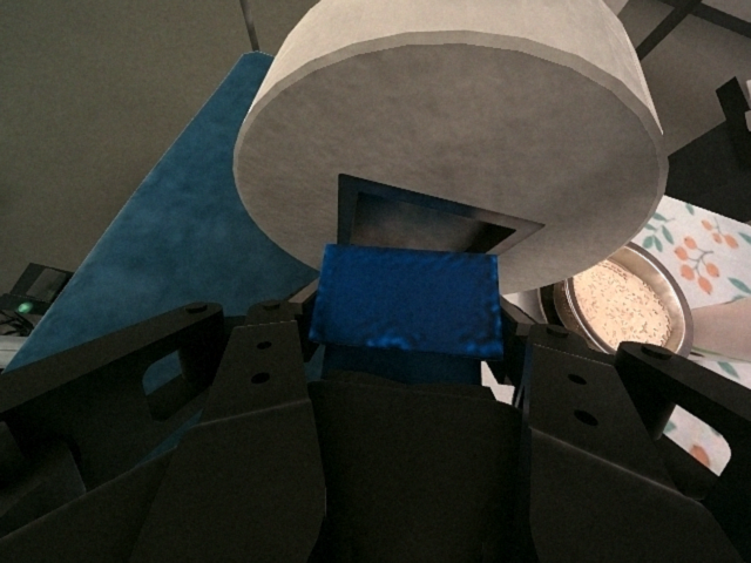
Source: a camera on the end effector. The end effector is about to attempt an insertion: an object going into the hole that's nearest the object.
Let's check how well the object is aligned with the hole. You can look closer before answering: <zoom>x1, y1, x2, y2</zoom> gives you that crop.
<zoom>300, 110, 670, 480</zoom>
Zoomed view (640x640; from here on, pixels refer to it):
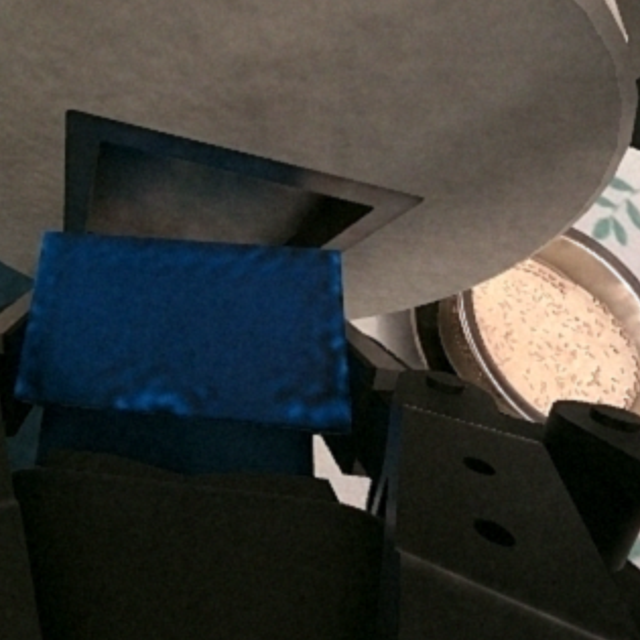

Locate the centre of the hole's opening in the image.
[196, 239]

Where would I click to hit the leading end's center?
[179, 290]

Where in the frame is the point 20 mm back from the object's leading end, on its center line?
[174, 360]

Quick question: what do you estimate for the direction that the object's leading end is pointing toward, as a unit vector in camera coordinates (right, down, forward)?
[0.10, -0.94, 0.32]

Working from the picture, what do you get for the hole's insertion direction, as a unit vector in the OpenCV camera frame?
[0.16, -0.93, 0.34]

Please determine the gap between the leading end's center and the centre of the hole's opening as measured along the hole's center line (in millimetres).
16.1

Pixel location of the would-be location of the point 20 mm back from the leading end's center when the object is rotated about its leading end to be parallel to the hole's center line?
[170, 359]

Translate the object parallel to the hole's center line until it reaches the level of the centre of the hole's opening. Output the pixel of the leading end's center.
[186, 240]

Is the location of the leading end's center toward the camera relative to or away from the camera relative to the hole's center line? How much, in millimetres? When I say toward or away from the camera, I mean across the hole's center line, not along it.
1.4 mm away

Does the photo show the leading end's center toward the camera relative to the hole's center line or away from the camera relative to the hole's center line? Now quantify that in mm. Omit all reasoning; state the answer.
1.4 mm away

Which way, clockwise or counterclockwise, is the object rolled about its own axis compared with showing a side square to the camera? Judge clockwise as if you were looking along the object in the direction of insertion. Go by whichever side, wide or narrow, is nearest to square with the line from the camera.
clockwise

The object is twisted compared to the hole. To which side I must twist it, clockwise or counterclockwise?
Clockwise

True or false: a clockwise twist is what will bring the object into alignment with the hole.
True

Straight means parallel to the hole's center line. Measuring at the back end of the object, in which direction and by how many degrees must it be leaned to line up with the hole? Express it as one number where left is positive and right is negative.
+3°

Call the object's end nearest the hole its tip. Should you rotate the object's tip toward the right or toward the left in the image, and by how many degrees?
Toward the right, 3°

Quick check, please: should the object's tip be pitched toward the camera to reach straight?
No
